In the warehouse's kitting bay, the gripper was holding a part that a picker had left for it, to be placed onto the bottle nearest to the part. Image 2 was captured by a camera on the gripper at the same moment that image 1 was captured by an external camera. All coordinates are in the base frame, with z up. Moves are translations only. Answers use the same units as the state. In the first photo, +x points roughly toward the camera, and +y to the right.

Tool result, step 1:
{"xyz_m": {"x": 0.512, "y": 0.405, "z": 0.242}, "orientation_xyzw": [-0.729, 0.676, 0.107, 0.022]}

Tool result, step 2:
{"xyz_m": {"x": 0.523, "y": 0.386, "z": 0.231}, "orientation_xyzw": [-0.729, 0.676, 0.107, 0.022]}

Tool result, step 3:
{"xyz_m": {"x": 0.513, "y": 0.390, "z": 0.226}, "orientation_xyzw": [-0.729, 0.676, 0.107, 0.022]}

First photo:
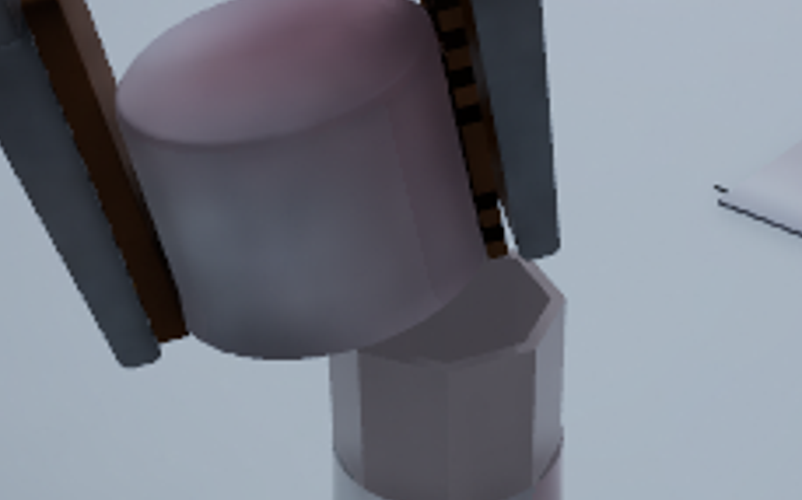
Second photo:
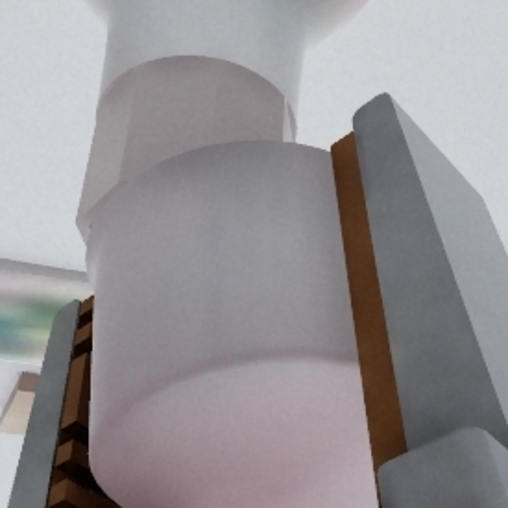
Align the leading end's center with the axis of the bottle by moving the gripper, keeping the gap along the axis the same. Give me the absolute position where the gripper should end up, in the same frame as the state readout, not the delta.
{"x": 0.510, "y": 0.402, "z": 0.226}

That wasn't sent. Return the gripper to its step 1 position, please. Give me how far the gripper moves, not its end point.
{"x": -0.001, "y": 0.015, "z": 0.016}

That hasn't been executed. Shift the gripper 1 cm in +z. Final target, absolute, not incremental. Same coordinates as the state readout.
{"x": 0.513, "y": 0.390, "z": 0.236}
